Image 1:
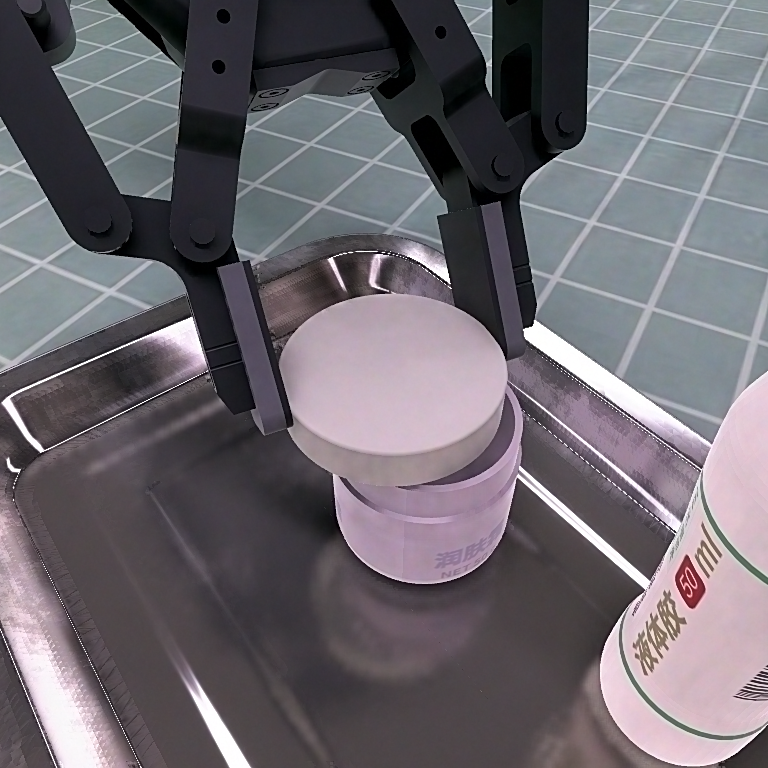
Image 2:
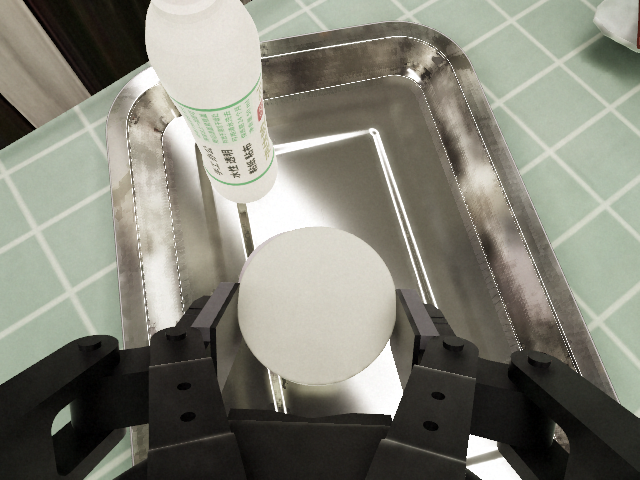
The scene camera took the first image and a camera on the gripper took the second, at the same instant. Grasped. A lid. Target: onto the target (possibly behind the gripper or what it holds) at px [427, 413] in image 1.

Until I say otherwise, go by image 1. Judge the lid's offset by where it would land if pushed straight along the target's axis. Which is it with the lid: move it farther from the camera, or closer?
Move it closer to the camera, 3.6 mm.
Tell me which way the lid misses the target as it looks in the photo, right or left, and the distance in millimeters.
Left, 8.7 millimeters
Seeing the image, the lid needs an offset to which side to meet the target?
The right
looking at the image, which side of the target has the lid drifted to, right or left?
left
